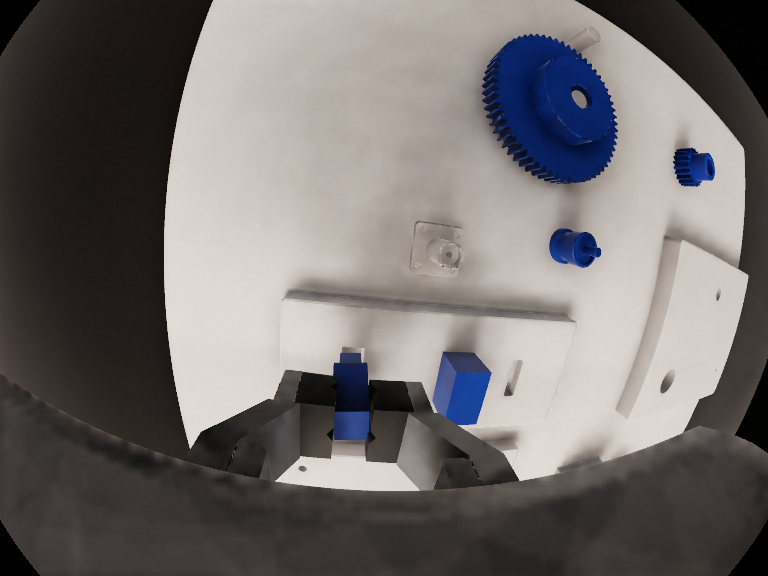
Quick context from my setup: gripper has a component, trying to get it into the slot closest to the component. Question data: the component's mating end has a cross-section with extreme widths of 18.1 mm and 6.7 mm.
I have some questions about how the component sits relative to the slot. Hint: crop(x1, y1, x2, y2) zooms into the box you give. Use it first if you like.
crop(270, 290, 430, 450)
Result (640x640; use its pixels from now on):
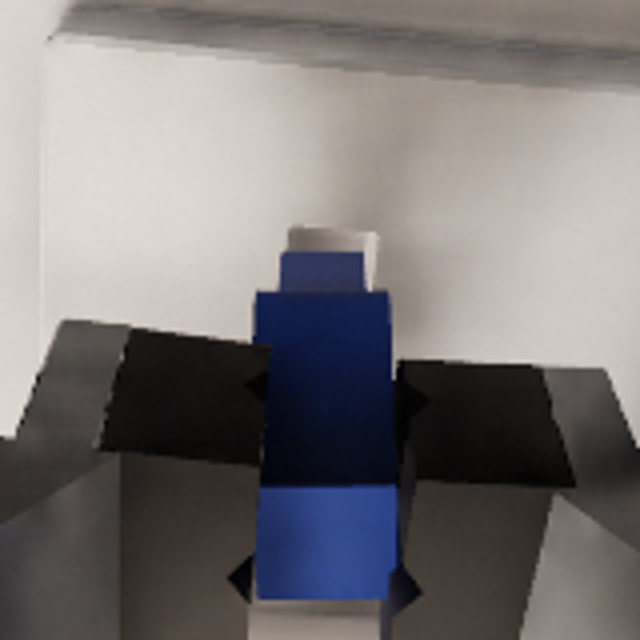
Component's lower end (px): (323, 350)
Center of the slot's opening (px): (323, 330)
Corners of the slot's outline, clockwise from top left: (288, 225), (378, 233), (356, 425), (273, 419)
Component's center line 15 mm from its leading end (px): (324, 452)
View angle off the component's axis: 29.7 deg
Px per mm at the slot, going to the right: 11.5
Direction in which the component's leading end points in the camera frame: [-0.10, -0.23, 0.97]
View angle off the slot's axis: 28.8 deg
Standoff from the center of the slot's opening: 6.3 mm
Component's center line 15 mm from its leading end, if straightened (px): (326, 452)
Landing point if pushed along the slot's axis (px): (323, 314)

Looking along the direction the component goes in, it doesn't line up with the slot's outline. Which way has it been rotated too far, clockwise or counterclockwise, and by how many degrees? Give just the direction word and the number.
counterclockwise 5.4

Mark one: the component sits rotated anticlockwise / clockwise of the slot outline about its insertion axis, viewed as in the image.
anticlockwise

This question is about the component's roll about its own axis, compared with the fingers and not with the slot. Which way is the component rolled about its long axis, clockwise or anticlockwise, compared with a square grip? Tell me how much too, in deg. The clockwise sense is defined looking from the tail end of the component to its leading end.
Anticlockwise, 6.3 deg

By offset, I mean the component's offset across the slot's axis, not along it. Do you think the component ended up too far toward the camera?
Yes

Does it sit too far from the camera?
No.

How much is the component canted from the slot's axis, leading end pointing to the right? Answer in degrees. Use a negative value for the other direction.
0.4

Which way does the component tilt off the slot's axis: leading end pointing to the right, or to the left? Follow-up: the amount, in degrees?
Right, 0.4 deg
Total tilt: 0.4 deg
